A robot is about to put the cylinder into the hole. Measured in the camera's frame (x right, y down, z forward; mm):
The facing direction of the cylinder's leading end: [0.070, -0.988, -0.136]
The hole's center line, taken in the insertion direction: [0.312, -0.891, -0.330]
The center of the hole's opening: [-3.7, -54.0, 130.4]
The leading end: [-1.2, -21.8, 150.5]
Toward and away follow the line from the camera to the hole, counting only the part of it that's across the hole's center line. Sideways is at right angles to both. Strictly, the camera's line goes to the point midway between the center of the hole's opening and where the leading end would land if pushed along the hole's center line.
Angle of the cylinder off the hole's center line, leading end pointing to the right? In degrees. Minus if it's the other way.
-13.9
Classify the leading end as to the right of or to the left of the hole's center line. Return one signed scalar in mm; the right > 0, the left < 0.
+13.9
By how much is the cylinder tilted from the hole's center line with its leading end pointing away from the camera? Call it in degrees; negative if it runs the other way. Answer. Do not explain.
+12.7
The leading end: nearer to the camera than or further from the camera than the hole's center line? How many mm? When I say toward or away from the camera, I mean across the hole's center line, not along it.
Further, 7.8 mm
